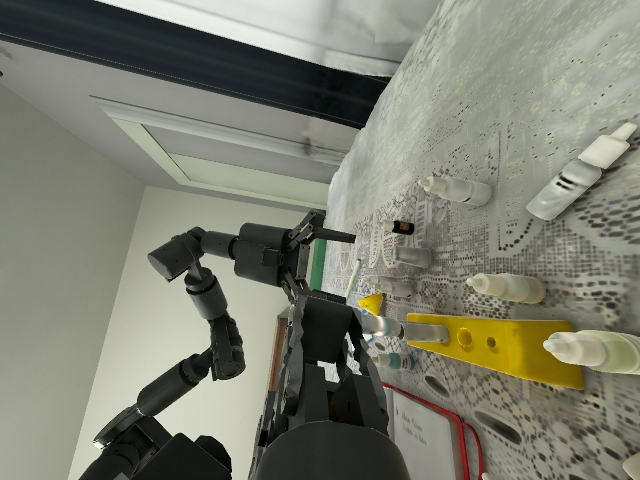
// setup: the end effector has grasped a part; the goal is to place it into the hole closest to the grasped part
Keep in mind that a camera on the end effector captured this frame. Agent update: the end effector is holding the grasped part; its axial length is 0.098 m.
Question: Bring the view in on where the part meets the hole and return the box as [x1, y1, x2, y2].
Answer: [320, 270, 490, 440]
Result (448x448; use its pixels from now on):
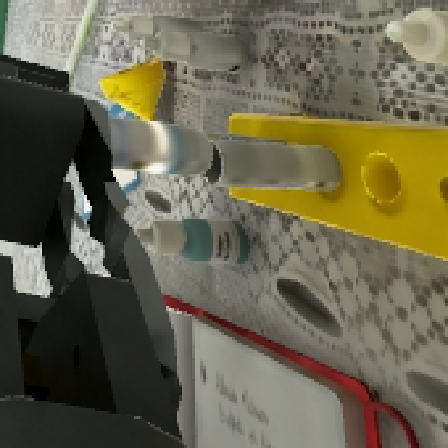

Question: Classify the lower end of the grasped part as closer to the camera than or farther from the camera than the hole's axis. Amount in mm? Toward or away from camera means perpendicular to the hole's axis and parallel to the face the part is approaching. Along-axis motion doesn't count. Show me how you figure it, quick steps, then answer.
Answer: Leading end at [203, 152], hole at [380, 177]
Gap along the axis ≈ 66.2 mm
Pushed straight in, it lands at [372, 168]
Its miss has a component of 6.6 px farther from the camera
Scale that way ≈ 2.19 px/mm
Offset = 6.6 / 2.19 = 3.0 mm
Final answer: Farther, 3.0 mm

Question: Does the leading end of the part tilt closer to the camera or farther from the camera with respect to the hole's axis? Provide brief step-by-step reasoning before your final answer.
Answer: If it were straight, the part would be seen about 61° from end-on
It's seen about 52° from end-on
Its back end leans 61 - 52 = 9° closer to the camera, so its leading end points farther from the camera
Final answer: Farther

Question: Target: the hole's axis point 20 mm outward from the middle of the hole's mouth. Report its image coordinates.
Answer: [330, 173]

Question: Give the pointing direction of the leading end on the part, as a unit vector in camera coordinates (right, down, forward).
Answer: [0.93, 0.21, 0.31]

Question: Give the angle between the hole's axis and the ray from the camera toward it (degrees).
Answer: 48°

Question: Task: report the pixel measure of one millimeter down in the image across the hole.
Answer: 3.1

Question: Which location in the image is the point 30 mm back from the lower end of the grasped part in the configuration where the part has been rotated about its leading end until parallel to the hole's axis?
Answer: [120, 144]

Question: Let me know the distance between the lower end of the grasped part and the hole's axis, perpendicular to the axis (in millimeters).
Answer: 4.1 mm
